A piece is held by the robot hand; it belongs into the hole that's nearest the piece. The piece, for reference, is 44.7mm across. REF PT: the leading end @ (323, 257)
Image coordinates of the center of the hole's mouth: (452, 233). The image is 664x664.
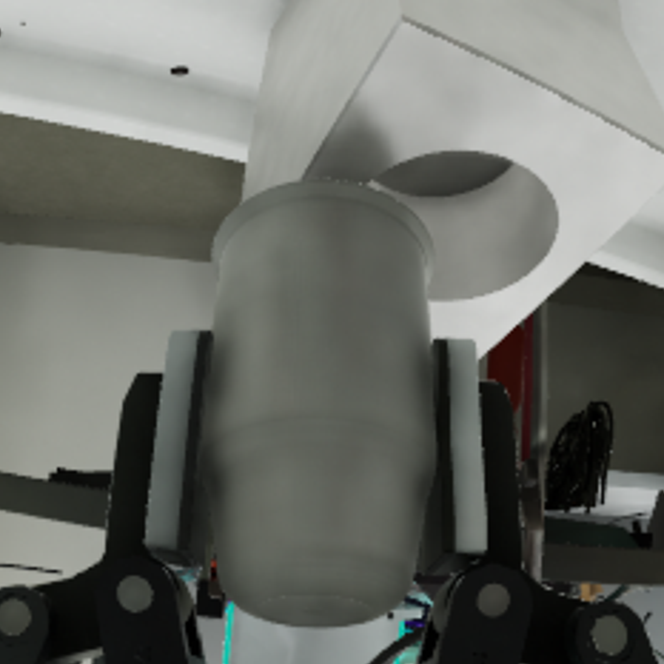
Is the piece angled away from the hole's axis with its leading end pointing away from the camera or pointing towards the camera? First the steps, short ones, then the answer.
If it were straight, the piece would be seen about 48° from end-on
It's seen about 46° from end-on
Its rear end leans 48 - 46 = 2° towards the camera, so its leading end points away from the camera
So: away
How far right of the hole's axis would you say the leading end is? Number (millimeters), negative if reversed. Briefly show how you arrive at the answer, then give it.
Leading end at (323, 257), hole at (452, 233)
Gap along the axis ≈ 13.4 mm
Pushed straight in, it lands at (324, 210)
Its miss has a component of 126.4 px left
Scale that way ≈ 4.6 px/mm
Offset = 126.4 / 4.6 = 27.5 mm
So: -27.5
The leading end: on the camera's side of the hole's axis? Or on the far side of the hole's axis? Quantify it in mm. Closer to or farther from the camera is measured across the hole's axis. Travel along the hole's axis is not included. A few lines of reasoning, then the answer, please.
Leading end at (323, 257), hole at (452, 233)
Gap along the axis ≈ 13.4 mm
Pushed straight in, it lands at (324, 210)
Its miss has a component of 29.4 px towards the camera
Scale that way ≈ 3.22 px/mm
Offset = 29.4 / 3.22 = 9.1 mm
So: 9.1 mm to the camera's side
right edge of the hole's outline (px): (558, 230)
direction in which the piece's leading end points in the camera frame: [0.03, -0.80, 0.60]
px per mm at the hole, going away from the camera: 3.1
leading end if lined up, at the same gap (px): (458, 279)
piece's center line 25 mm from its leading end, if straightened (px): (320, 359)
